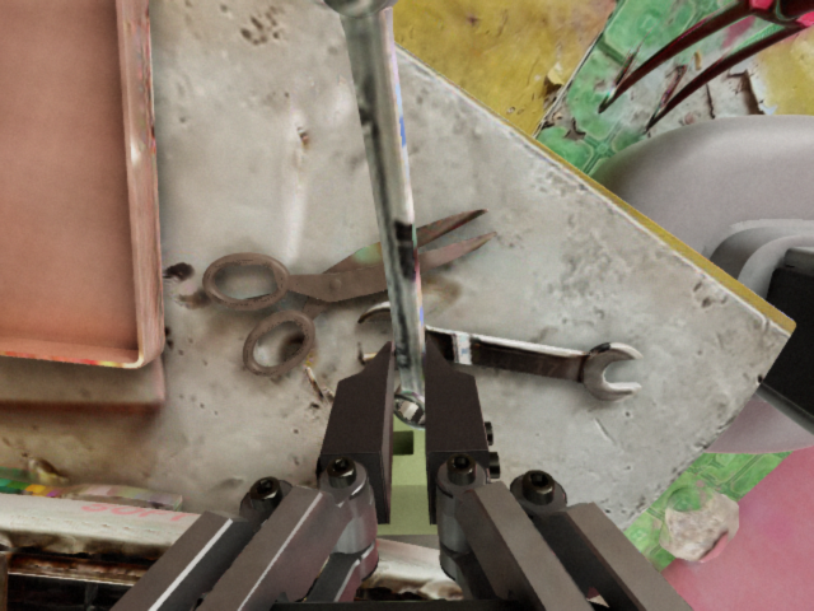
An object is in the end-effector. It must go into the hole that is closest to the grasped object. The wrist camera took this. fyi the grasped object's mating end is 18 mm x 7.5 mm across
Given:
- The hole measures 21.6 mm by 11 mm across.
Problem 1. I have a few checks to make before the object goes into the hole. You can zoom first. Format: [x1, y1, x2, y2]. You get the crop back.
[280, 230, 560, 510]
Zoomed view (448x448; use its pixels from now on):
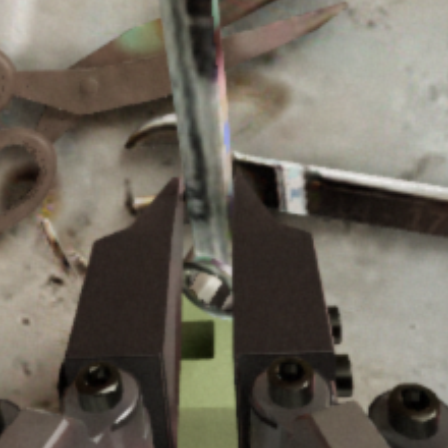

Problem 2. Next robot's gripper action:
Roll the object 27 deg counterclockwise, as seen from its rear end. Shift the object 13.0 mm left and 6.1 mm away from the camera. Then guide it straight in.

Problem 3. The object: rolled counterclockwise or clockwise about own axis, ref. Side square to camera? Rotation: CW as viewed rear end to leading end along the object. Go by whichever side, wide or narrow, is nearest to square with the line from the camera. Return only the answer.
clockwise

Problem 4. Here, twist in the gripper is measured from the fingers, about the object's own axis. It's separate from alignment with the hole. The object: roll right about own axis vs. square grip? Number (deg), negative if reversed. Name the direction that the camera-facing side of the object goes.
-27

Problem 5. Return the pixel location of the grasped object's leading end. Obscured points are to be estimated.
[222, 304]

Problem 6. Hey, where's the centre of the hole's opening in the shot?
[171, 340]

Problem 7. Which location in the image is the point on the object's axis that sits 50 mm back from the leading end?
[198, 133]

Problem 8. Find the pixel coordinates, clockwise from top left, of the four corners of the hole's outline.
[130, 322], [214, 320], [214, 359], [126, 361]

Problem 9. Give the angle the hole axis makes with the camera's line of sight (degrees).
34 deg

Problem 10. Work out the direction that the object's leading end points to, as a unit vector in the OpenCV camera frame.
[0.10, 0.78, 0.61]

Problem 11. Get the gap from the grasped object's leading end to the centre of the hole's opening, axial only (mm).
19.9 mm
